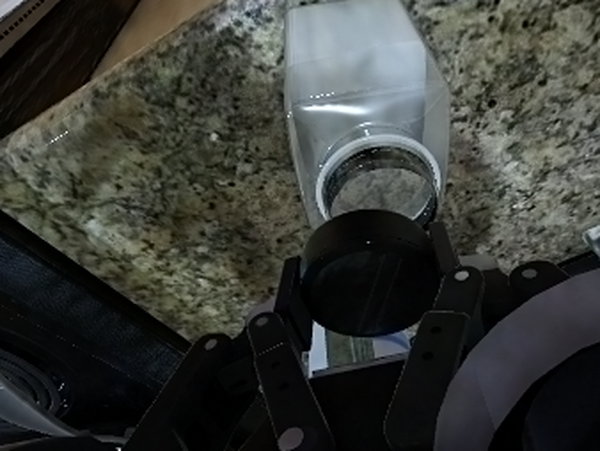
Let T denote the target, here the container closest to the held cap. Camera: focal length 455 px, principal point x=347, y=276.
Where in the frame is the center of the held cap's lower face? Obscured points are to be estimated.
x=367, y=261
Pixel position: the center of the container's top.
x=384, y=214
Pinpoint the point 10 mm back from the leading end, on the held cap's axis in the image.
x=369, y=278
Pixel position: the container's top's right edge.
x=441, y=201
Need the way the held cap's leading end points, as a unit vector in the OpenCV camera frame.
[-0.04, -0.71, 0.71]
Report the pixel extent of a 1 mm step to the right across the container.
2.4
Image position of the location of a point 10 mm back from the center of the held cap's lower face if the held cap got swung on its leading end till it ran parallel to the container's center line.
x=370, y=279
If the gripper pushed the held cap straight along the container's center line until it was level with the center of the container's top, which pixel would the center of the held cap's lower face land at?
x=362, y=235
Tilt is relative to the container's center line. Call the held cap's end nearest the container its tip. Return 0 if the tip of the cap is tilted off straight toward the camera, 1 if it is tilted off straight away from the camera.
1
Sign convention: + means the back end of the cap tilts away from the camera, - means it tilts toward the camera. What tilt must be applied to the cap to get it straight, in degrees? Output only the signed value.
+3
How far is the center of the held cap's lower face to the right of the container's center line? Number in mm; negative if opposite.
-11
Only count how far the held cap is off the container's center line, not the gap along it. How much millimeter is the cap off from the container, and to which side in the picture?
11 mm to the left
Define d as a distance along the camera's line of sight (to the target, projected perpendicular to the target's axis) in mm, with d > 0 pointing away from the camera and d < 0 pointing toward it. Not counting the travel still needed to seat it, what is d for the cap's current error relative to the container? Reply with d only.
9
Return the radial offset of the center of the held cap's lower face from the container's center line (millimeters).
14
